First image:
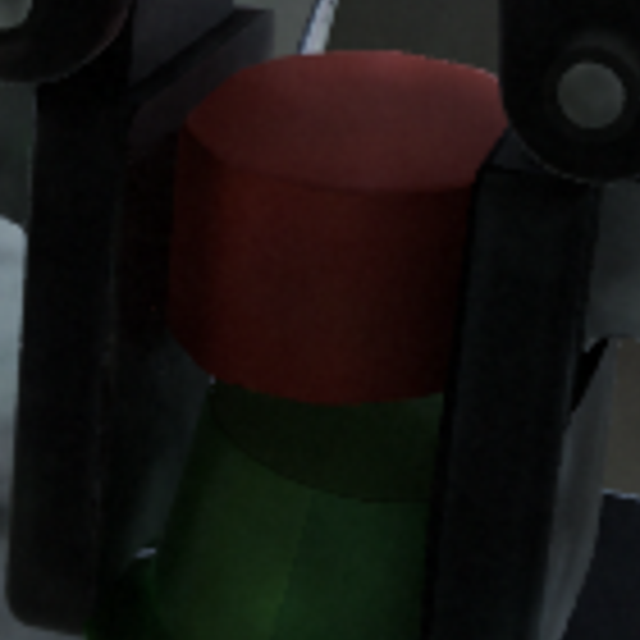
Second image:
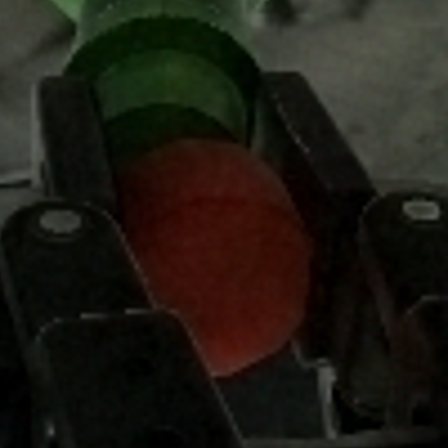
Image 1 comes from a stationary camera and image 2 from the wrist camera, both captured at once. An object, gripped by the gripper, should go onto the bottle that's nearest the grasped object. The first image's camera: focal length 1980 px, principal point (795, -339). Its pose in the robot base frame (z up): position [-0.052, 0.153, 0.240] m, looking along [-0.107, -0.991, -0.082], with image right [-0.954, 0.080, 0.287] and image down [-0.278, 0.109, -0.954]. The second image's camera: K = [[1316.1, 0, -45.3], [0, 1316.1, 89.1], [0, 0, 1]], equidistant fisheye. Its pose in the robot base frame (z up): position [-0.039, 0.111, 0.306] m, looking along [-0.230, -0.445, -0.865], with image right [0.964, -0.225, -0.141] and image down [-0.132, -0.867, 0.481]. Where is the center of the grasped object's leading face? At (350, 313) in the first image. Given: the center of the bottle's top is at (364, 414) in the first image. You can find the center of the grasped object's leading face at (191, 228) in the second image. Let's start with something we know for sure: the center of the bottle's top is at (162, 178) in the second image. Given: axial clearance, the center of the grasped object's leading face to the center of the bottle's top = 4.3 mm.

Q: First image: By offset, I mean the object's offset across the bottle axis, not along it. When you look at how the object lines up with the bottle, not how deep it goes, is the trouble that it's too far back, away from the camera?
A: Yes
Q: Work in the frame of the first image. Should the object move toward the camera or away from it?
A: toward
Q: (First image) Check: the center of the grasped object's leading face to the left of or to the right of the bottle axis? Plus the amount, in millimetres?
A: Left, 2.8 mm
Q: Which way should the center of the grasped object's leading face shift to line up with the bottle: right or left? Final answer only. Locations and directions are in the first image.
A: Right
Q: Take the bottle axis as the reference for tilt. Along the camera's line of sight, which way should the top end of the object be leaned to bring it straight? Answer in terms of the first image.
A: Away from the camera
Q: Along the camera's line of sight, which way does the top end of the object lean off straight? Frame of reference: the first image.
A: Toward the camera
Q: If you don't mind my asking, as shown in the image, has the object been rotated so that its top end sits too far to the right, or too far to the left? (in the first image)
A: Its top end sits 10° too far to the left.
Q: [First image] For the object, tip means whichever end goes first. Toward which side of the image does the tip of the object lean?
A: Right
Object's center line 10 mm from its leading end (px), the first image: (361, 175)
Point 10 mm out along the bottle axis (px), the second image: (161, 226)
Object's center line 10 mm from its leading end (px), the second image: (207, 271)
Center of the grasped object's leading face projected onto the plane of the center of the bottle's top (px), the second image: (190, 208)
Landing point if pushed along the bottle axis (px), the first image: (333, 371)
